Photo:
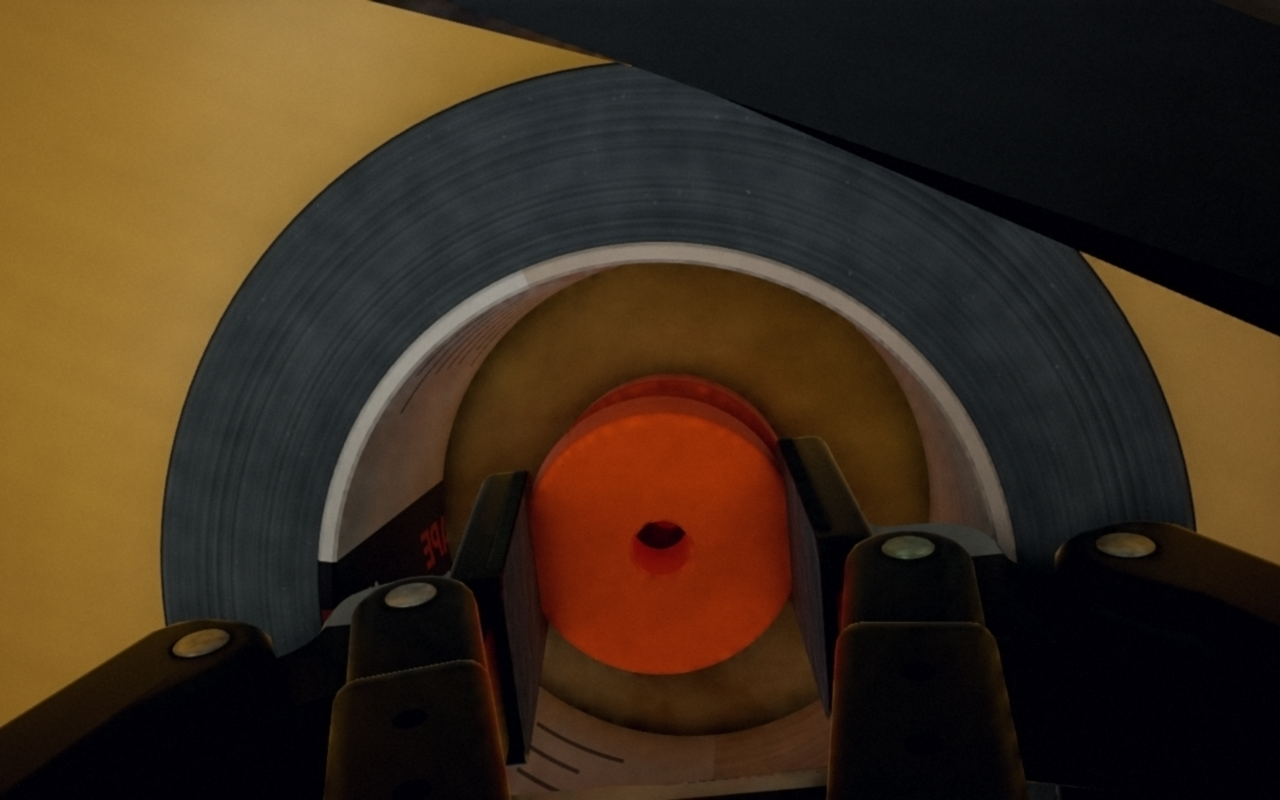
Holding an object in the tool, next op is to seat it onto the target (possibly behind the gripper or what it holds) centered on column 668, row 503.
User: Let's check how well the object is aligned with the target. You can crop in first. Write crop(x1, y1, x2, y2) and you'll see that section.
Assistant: crop(460, 240, 980, 760)
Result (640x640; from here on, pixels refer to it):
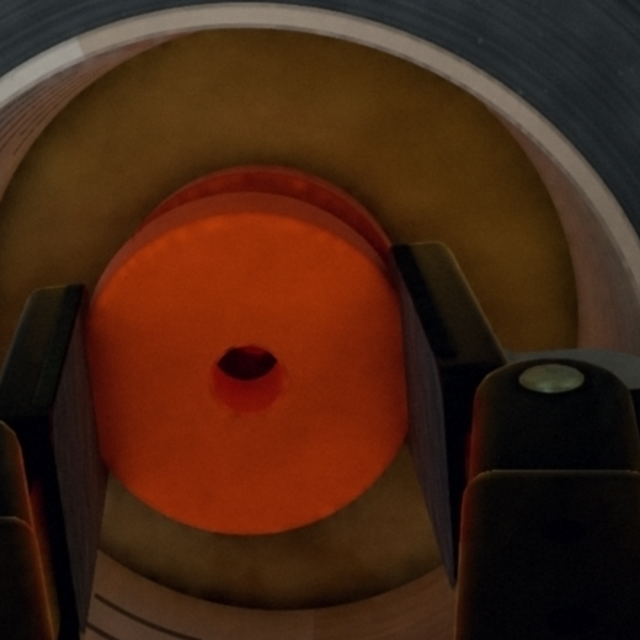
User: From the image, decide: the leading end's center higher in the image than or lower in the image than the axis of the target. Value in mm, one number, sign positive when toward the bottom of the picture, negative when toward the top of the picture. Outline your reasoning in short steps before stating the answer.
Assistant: Leading end at [246, 347], target at [256, 324]
Gap along the axis ≈ 10.5 mm
Pushed straight on, it lands at [252, 326]
Its miss has a component of 2.4 px toward the bottom of the picture
Scale that way ≈ 8.3 px/mm
Offset = 2.4 / 8.3 = 0.3 mm
=> 0.3
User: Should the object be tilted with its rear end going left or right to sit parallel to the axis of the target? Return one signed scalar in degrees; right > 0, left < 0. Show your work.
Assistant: Leading end at [246, 347]
10 mm back along its center line: [248, 381]
If it were straight, that would be at [239, 369]
The difference has a component of 9.1 px right
At about 9.59 px/mm, that's 9.1 / 9.59 = 0.9 mm
Its rear end leans asin(0.9 / 10) = 5° that way, so its leading end points left
=> -5
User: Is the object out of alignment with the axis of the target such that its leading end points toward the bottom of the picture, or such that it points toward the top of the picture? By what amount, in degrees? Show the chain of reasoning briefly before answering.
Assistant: Leading end at [246, 347]
10 mm back along its center line: [248, 381]
If it were straight, that would be at [239, 369]
The difference has a component of 11.3 px toward the bottom of the picture
At about 9.37 px/mm, that's 11.3 / 9.37 = 1.2 mm
Its rear end leans asin(1.2 / 10) = 7° that way, so its leading end points toward the top of the picture
=> up, 7°
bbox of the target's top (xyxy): [106, 172, 410, 470]
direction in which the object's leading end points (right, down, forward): [-0.01, -0.25, 0.97]
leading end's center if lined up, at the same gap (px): [249, 344]
